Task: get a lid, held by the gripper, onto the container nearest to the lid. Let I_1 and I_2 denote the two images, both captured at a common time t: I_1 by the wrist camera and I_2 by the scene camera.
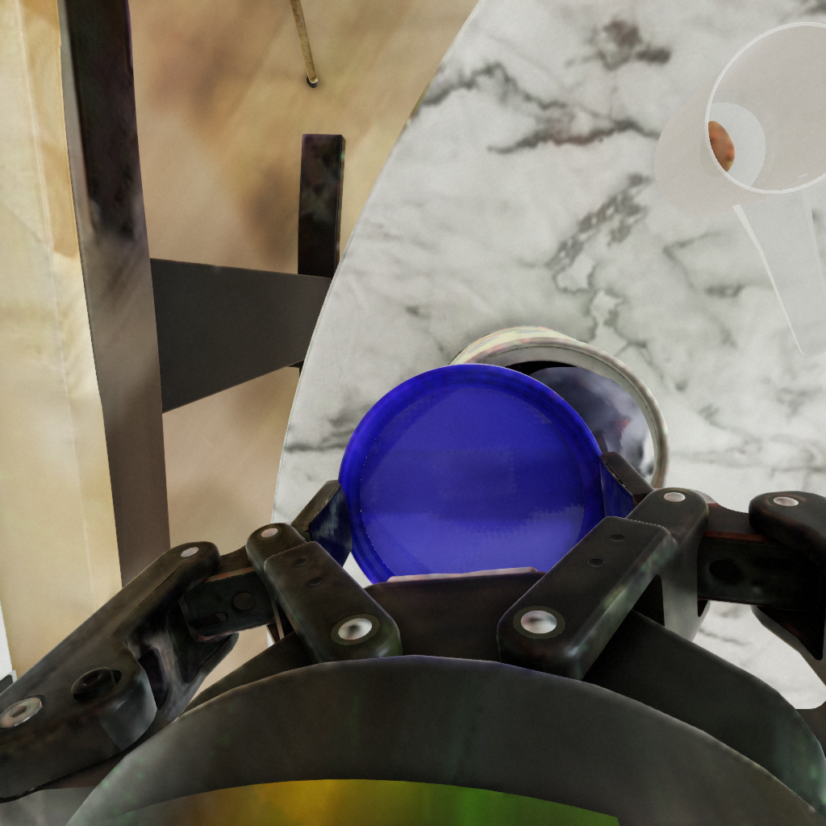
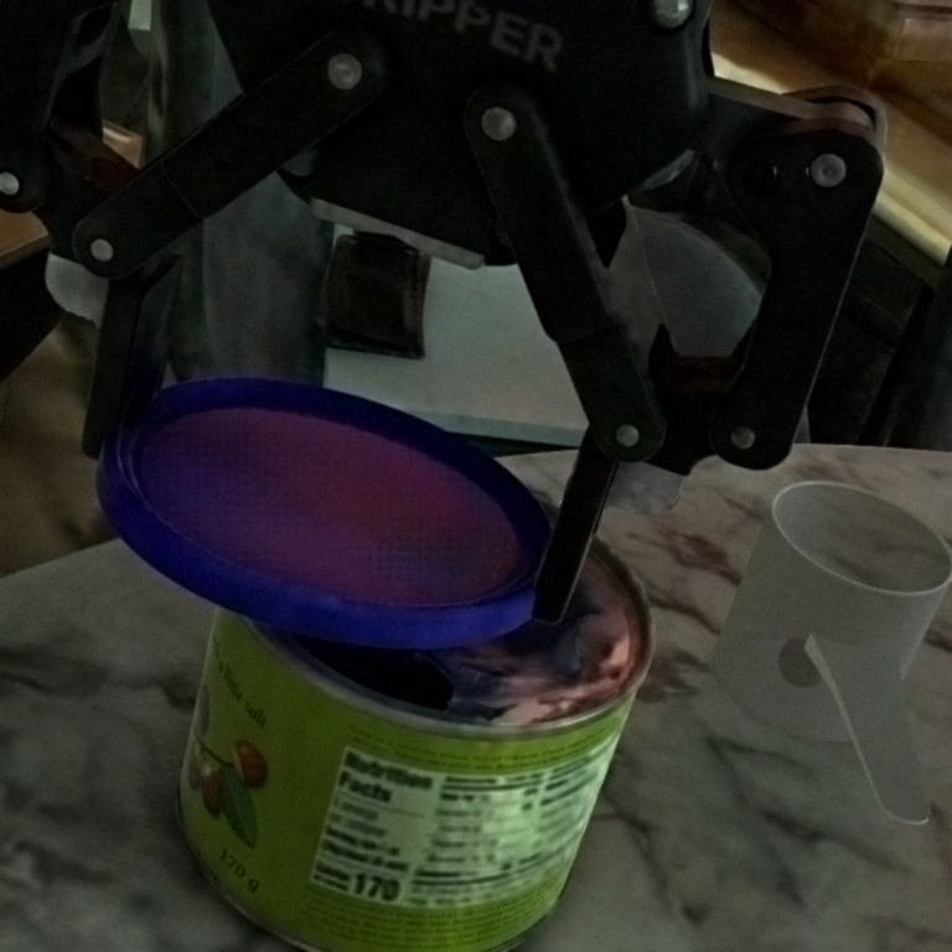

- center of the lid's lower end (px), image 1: [468, 496]
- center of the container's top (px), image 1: [537, 463]
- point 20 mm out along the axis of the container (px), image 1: [545, 486]
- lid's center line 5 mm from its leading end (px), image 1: [468, 501]
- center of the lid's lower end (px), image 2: [327, 519]
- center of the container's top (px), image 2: [444, 580]
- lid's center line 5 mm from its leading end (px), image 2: [334, 496]
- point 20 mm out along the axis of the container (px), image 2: [469, 495]
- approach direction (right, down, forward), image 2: [-0.24, 0.82, 0.52]
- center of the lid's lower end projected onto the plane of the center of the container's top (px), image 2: [318, 556]
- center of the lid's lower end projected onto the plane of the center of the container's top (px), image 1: [469, 486]

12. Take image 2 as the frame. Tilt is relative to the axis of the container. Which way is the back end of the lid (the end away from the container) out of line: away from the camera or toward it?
Away from the camera

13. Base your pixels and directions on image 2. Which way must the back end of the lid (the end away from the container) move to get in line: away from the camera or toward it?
Toward it

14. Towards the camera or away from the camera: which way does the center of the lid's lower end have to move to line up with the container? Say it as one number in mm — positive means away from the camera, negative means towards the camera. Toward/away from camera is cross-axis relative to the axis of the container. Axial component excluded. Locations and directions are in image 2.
2.7

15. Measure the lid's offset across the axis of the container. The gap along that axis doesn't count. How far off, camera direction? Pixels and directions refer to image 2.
2.7 mm too close to the camera.

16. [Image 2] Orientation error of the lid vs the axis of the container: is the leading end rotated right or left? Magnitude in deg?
left, 2°

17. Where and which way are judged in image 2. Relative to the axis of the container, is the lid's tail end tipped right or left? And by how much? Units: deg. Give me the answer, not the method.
right, 2°

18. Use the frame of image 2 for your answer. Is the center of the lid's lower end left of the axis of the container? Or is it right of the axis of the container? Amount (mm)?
left, 24.2 mm

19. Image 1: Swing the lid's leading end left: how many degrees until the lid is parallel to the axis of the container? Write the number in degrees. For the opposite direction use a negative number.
-1

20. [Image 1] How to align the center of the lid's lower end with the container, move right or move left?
right
